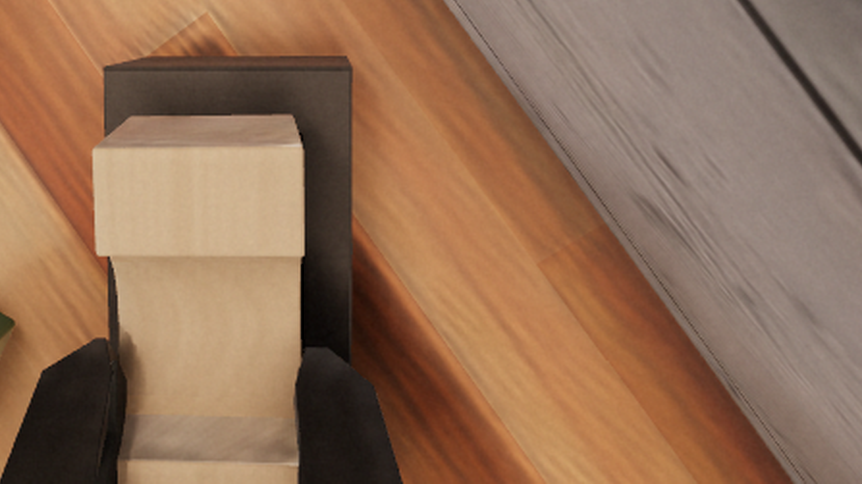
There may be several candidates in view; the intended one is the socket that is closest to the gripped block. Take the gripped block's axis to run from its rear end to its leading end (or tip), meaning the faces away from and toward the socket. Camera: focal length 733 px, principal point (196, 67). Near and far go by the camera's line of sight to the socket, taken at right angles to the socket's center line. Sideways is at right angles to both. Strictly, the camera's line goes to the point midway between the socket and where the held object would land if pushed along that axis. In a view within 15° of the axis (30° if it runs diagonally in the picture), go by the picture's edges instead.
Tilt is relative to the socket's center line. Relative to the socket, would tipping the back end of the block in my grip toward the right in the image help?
No
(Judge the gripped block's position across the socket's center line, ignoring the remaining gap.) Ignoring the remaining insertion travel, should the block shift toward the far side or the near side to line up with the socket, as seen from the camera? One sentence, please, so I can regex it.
It should shift toward the far side.
